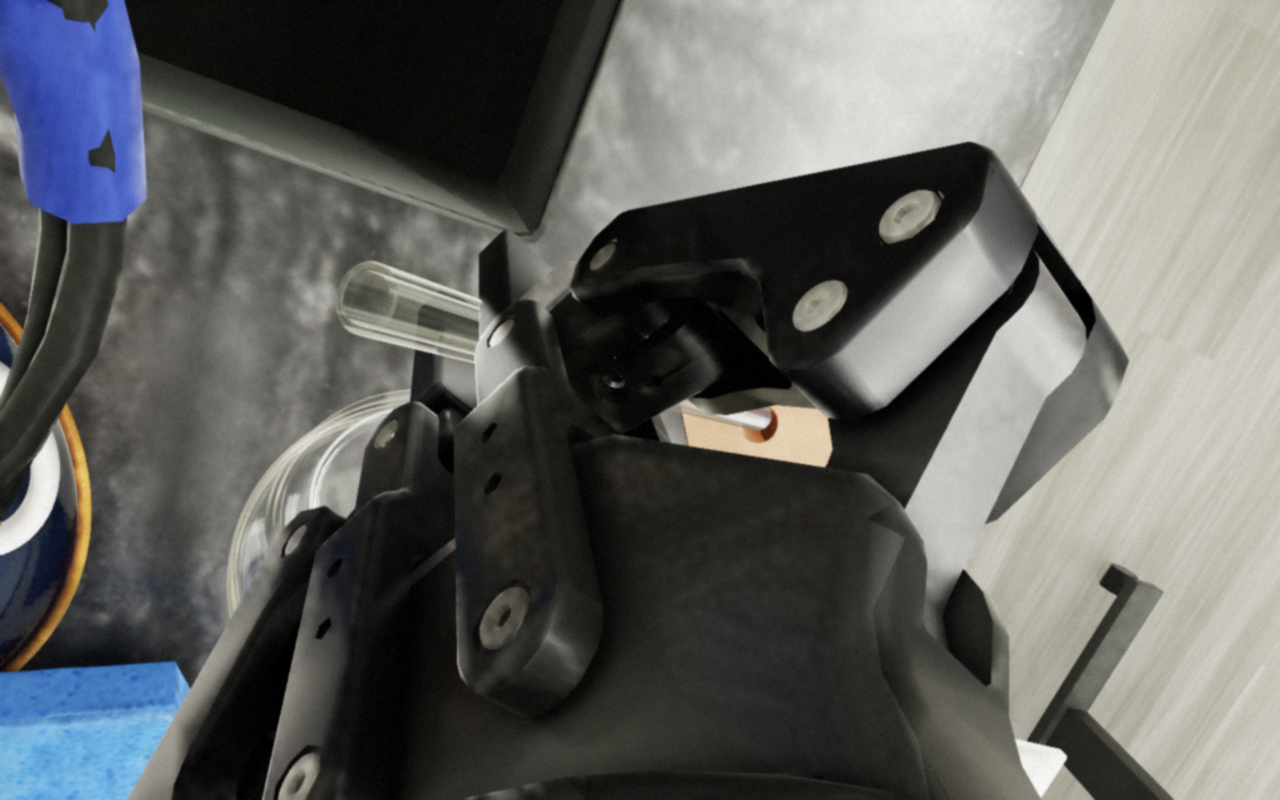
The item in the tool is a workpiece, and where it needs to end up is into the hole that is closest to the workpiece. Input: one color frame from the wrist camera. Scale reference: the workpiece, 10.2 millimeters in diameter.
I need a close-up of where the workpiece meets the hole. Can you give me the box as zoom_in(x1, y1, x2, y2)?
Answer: zoom_in(700, 360, 800, 460)
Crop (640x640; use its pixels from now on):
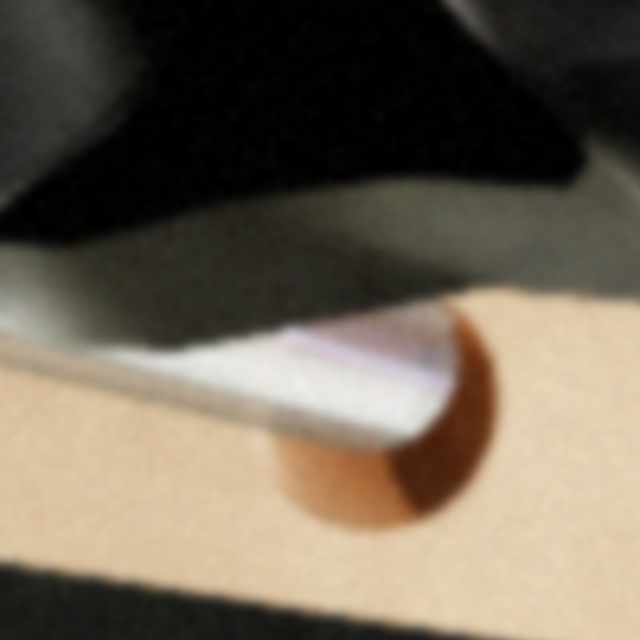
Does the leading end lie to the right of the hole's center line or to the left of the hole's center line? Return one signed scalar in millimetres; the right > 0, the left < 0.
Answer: 0
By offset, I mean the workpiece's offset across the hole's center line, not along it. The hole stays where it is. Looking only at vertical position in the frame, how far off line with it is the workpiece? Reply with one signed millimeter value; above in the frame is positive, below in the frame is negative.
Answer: +2 mm
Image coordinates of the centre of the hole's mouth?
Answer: (371, 402)
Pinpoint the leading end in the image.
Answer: (366, 357)
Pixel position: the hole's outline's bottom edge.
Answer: (372, 531)
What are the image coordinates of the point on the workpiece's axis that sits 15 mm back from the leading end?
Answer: (293, 335)
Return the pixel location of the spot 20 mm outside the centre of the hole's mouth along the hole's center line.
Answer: (273, 378)
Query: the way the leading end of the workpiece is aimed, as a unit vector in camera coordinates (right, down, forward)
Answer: [0.37, 0.09, 0.93]
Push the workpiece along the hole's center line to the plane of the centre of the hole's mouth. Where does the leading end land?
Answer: (373, 359)
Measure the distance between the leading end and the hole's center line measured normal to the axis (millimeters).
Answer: 2 mm
